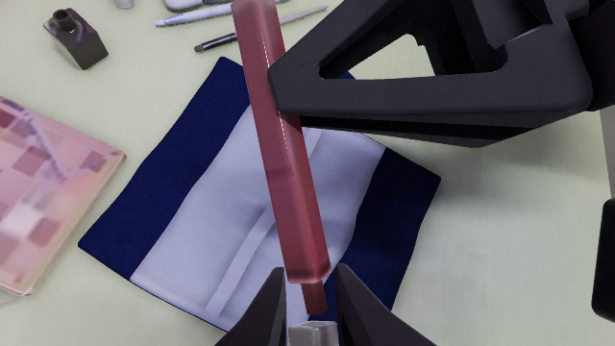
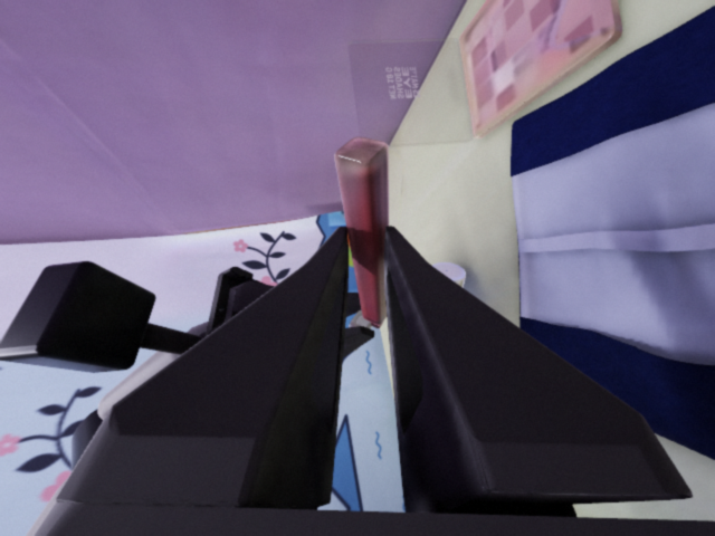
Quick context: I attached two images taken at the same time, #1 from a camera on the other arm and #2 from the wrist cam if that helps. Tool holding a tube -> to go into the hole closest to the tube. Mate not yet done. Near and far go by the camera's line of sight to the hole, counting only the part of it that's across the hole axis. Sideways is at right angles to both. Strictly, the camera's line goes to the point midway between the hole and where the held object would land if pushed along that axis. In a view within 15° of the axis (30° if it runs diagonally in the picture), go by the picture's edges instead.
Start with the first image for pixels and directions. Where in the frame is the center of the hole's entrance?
[312, 323]

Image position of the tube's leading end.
[317, 310]

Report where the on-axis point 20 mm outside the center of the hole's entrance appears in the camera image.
[307, 256]

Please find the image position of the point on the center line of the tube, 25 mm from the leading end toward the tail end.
[301, 236]

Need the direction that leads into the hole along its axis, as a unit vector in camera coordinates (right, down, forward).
[0.08, 0.96, -0.26]

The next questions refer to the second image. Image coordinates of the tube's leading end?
[376, 323]

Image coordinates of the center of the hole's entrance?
[362, 321]

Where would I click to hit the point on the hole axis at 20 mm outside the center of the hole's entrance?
[368, 308]

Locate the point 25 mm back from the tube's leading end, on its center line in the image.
[374, 301]

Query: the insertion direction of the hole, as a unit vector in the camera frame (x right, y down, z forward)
[-0.14, 0.52, 0.84]

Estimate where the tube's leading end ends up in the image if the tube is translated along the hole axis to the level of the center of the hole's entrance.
[375, 324]

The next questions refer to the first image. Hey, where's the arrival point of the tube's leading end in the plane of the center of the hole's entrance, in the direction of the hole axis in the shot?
[318, 319]

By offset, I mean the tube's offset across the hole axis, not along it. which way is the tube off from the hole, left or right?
right

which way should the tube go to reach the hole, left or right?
left

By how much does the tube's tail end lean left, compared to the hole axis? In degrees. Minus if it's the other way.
7

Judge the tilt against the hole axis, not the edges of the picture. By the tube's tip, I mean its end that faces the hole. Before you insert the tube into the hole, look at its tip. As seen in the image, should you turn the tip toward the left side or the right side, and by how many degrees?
The left side, 7 degrees

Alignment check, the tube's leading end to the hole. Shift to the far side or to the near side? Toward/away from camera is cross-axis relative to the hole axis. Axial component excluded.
near side

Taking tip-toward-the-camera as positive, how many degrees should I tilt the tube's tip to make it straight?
14 degrees

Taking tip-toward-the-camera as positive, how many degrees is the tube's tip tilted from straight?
-14 degrees
